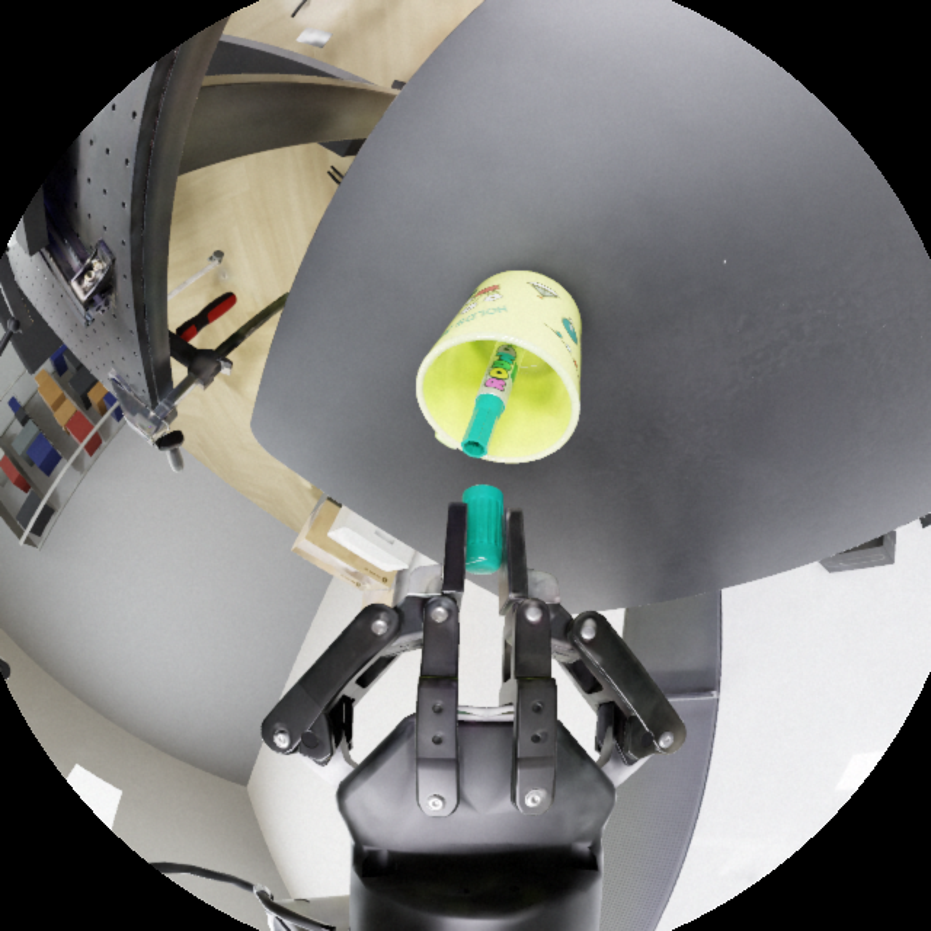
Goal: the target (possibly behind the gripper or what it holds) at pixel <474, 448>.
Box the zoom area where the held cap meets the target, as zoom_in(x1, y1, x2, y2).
zoom_in(360, 400, 590, 630)
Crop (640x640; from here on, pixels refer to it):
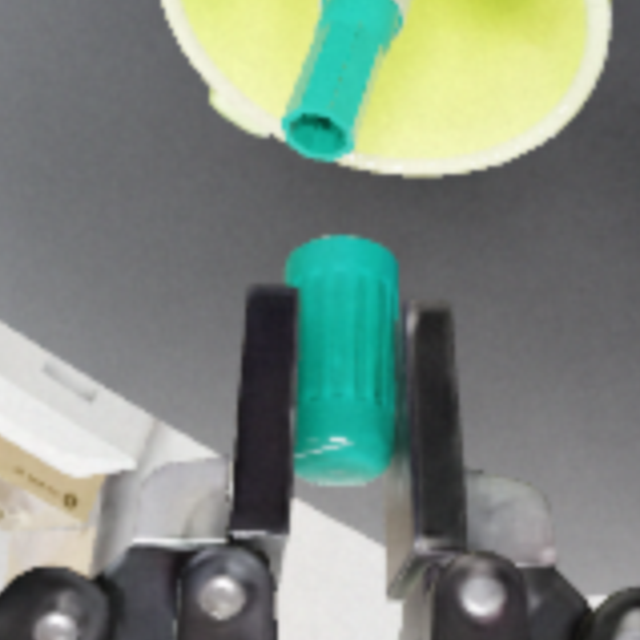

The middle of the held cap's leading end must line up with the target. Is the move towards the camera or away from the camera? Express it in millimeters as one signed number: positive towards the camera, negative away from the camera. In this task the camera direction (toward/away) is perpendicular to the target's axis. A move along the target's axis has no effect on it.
0.5

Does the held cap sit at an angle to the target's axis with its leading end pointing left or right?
Left

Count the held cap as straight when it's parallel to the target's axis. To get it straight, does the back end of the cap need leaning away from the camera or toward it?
Away from the camera

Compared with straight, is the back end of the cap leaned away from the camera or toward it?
Toward the camera

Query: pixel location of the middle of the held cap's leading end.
(341,268)

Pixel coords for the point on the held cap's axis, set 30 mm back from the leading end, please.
(337,452)

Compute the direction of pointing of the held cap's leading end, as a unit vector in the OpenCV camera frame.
[0.04, -0.77, 0.63]

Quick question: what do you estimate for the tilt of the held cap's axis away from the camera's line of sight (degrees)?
55.6 deg

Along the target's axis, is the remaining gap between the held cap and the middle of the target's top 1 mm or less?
No

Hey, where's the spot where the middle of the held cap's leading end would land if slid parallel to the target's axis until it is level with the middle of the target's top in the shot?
(375,156)
